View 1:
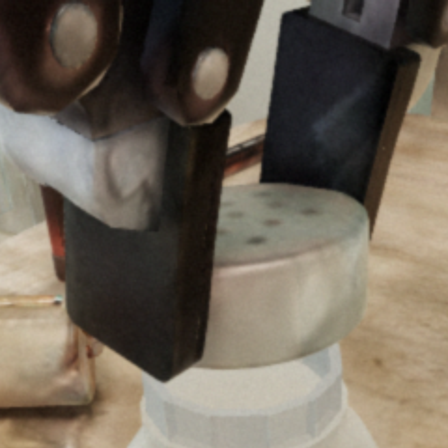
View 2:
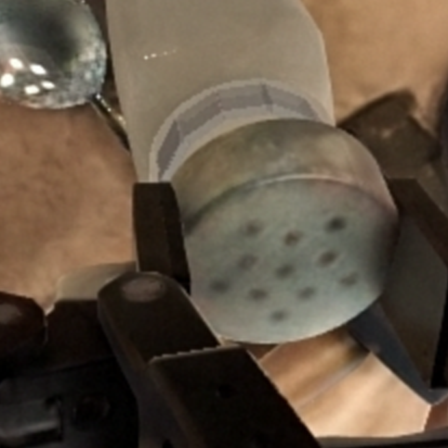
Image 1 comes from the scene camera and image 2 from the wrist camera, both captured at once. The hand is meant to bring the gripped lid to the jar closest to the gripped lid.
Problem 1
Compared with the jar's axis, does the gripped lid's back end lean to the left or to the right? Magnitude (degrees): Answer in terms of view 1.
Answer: left, 3.0°

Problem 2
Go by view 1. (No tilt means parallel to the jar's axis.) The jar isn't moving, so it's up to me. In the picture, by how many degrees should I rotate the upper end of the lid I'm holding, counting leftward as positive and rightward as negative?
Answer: -3.0°

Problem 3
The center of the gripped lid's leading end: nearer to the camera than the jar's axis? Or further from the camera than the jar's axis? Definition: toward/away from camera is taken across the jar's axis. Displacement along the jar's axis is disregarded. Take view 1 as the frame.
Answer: nearer

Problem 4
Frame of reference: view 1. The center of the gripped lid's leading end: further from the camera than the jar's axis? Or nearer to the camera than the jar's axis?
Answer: nearer

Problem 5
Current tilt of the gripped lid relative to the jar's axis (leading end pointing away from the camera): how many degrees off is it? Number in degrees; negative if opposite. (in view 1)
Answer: -4.5

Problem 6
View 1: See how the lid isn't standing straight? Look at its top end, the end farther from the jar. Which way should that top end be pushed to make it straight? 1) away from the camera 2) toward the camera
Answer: 2

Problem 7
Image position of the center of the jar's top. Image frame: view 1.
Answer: (242, 357)

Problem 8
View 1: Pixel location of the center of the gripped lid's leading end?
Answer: (246, 312)

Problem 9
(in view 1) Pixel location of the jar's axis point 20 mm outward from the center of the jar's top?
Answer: (237, 251)

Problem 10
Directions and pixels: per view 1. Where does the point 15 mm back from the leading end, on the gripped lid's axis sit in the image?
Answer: (237, 223)

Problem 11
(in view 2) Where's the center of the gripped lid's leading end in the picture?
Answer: (271, 207)

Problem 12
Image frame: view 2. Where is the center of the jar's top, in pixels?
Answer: (252, 187)

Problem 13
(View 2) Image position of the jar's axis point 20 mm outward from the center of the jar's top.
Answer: (274, 250)

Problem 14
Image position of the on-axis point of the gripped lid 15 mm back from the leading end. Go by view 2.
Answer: (285, 264)

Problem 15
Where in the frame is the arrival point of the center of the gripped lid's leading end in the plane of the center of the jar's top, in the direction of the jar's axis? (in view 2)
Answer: (260, 176)

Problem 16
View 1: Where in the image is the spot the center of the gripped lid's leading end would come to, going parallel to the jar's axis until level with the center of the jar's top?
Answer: (248, 365)
